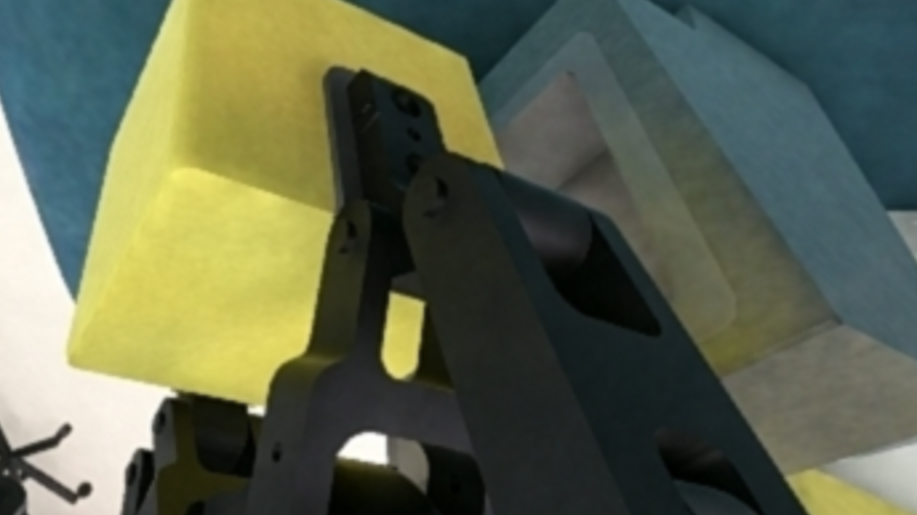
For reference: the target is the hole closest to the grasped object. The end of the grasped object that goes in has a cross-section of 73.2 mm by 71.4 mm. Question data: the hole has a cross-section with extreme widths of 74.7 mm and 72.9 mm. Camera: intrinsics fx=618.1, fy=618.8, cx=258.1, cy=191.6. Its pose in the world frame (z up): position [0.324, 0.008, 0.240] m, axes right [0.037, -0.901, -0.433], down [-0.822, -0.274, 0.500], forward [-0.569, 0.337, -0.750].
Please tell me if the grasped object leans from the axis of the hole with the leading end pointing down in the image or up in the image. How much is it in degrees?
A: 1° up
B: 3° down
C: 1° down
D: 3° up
D

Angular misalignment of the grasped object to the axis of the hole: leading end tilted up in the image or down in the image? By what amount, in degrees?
up, 3°

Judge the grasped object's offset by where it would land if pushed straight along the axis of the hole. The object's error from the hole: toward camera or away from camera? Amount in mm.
Away from camera, 8 mm.

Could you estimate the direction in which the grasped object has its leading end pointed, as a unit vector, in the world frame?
[-0.42, -0.77, -0.48]

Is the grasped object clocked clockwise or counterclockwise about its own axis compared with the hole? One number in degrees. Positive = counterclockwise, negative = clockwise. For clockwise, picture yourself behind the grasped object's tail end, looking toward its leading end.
-1

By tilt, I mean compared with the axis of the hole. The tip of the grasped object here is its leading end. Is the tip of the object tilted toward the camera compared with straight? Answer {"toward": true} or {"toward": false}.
{"toward": false}

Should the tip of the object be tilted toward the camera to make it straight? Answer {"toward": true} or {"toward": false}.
{"toward": true}

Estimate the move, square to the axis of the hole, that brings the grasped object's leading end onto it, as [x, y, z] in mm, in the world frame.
[8.5, -5.5, 2.1]

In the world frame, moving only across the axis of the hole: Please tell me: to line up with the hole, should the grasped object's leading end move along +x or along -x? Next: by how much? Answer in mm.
+x, 9 mm

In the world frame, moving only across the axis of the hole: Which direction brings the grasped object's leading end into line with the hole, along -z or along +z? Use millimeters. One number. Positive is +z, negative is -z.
2
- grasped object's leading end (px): [403, 241]
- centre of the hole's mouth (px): [494, 254]
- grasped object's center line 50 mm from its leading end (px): [228, 178]
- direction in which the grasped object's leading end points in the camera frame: [0.89, 0.31, 0.34]
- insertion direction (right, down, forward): [0.89, 0.38, 0.27]
